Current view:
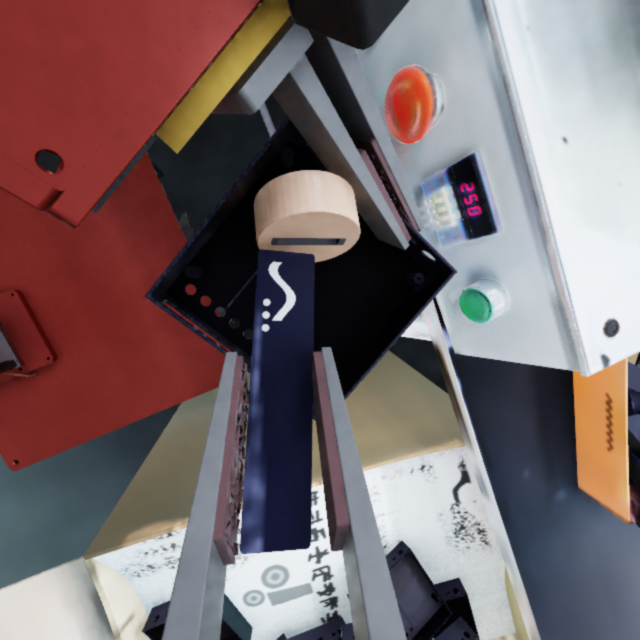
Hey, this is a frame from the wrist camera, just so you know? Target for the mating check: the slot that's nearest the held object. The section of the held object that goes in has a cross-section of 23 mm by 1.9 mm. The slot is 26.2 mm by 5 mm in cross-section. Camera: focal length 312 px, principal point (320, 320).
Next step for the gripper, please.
Swing the held object's tail end 7° right, pivoting on its leading end. Roll it 2° clockwise, as seen from its tail end. Shift the held object 10 mm right and 3 mm away from the camera. Then guide it straight in.
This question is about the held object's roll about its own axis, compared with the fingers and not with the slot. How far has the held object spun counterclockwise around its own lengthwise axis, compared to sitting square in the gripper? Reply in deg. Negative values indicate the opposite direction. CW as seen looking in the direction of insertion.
-5
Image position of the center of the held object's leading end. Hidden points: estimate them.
(286, 252)
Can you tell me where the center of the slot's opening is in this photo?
(309, 241)
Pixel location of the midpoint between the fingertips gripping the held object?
(280, 371)
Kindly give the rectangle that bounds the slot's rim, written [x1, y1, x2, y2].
[277, 238, 340, 244]
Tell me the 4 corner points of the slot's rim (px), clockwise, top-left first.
(278, 238), (340, 238), (337, 244), (277, 244)
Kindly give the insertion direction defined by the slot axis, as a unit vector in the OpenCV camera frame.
[-0.12, -0.96, 0.24]
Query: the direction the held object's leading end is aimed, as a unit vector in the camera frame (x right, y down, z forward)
[0.01, -0.97, 0.23]
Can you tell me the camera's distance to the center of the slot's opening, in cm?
13.5 cm
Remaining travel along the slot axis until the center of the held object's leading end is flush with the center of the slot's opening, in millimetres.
5 mm
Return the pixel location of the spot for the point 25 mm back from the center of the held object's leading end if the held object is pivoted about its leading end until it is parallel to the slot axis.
(293, 310)
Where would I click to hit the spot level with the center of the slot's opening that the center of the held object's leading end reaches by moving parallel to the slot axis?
(285, 241)
